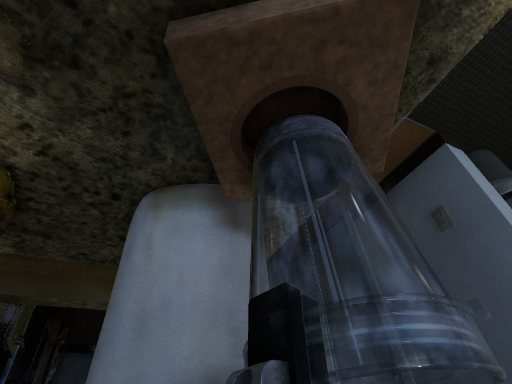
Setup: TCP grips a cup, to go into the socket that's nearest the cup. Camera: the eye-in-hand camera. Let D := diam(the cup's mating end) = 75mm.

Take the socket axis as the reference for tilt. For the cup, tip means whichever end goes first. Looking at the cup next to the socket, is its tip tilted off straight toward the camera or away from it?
Its tip is tilted off away from the camera.

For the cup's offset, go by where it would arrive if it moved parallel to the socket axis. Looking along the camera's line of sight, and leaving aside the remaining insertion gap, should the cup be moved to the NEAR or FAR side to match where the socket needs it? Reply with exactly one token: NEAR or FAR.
NEAR
